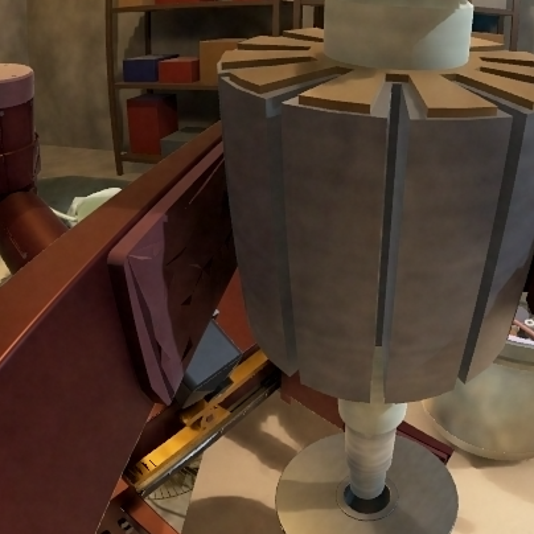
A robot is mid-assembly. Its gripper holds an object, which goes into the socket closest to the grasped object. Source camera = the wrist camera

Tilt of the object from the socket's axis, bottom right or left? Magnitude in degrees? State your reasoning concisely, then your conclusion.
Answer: Bottom at (366, 485)
50 mm back along its center line: (373, 394)
If it were straight, that would be at (370, 371)
The difference has a component of 3.1 px right
At about 4.58 px/mm, that's 3.1 / 4.58 = 0.7 mm
Its back end leans asin(0.7 / 50) = 1° that way, so its bottom points left
=> Left, 1°
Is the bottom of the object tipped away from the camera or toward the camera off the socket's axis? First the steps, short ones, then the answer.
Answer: If it were straight, the object would be seen about 32° from end-on
It's seen about 24° from end-on
Its back end leans 32 - 24 = 8° toward the camera, so its bottom points away from the camera
=> Away
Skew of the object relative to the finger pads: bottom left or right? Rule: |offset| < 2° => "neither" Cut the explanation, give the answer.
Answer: neither
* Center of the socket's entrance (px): (367, 495)
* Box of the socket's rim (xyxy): [344, 477, 390, 513]
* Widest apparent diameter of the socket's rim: 46 px
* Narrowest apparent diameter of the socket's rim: 36 px
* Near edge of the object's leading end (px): (366, 500)
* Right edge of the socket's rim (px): (390, 495)
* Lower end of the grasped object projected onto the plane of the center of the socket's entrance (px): (366, 494)
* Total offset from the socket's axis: 0.1 mm
